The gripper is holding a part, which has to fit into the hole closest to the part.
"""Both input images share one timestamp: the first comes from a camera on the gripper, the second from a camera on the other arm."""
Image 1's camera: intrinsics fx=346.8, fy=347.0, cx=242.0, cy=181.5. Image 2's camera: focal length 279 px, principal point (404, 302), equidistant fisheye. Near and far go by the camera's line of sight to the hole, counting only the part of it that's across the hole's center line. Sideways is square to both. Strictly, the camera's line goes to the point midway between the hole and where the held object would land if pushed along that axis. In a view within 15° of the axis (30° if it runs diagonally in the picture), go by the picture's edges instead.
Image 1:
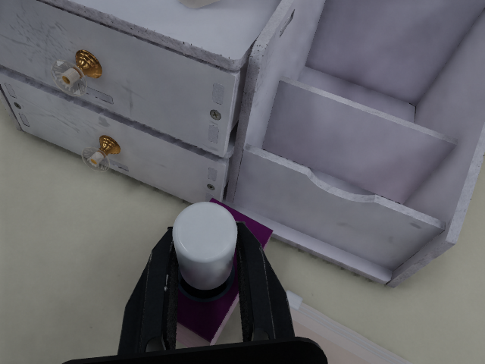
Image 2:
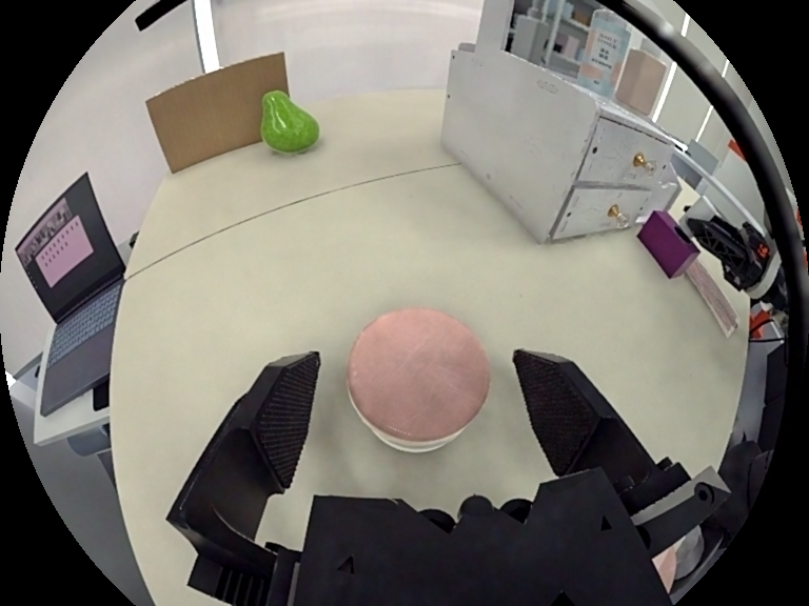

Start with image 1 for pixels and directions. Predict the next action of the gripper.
Swing the part's top 2 degrees right and 7 degrees away from the camera, pivoting on its leading end. Shift the part 1.0 mm toward the camera. Then slide it straight in.
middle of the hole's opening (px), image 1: (204, 271)
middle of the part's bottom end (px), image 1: (206, 263)
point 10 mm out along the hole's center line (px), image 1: (205, 263)
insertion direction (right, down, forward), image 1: [-0.13, 0.59, 0.80]
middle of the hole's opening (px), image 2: (682, 235)
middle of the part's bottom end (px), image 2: (685, 229)
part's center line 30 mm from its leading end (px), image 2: (702, 211)
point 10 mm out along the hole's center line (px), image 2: (687, 228)
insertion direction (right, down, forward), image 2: [-0.05, 0.58, 0.82]
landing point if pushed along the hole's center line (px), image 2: (681, 234)
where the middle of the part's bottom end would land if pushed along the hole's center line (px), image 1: (205, 269)
